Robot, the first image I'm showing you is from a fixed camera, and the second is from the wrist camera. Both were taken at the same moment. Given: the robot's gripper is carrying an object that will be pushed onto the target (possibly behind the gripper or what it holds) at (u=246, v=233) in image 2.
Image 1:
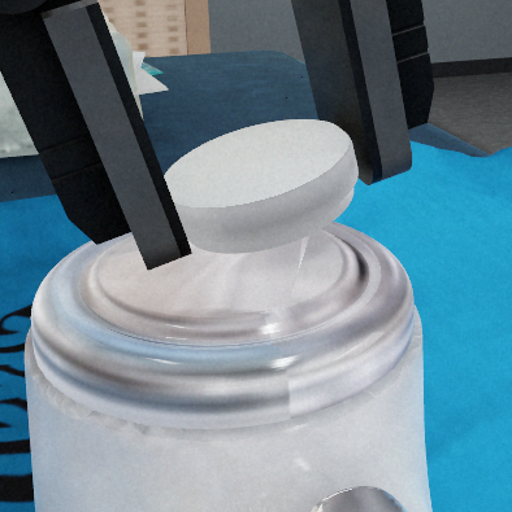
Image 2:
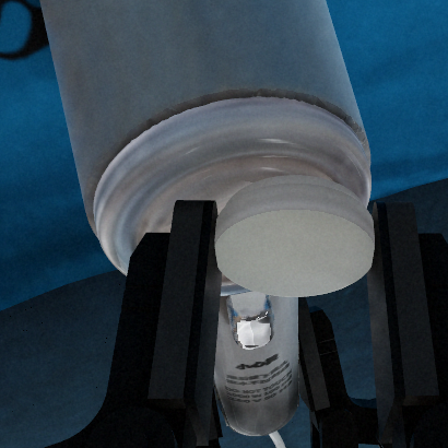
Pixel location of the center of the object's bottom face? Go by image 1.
(269, 206)
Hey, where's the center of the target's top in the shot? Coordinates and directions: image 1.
(227, 261)
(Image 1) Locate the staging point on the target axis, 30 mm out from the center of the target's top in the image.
(218, 56)
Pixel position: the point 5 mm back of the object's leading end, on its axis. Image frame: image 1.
(260, 178)
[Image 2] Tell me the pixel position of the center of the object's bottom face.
(295, 220)
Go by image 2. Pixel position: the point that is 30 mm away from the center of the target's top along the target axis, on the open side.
(282, 370)
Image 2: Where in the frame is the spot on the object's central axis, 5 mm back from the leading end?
(295, 242)
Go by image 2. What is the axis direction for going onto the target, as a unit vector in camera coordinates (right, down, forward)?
[-0.29, -0.76, 0.58]
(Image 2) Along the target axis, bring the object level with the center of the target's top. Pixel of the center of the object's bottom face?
(289, 201)
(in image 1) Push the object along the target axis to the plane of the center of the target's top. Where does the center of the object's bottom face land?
(269, 233)
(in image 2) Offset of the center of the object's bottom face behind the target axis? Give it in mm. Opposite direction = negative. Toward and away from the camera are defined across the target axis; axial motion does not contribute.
-6.4
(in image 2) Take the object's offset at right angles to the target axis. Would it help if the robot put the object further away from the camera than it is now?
Yes
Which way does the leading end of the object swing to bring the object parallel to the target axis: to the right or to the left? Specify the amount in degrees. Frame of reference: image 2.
Left, 15 degrees
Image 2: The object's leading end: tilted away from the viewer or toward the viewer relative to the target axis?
Away
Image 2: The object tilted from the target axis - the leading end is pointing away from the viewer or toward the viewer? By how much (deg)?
Away, 2 degrees
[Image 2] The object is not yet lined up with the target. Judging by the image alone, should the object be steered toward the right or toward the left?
Toward the left
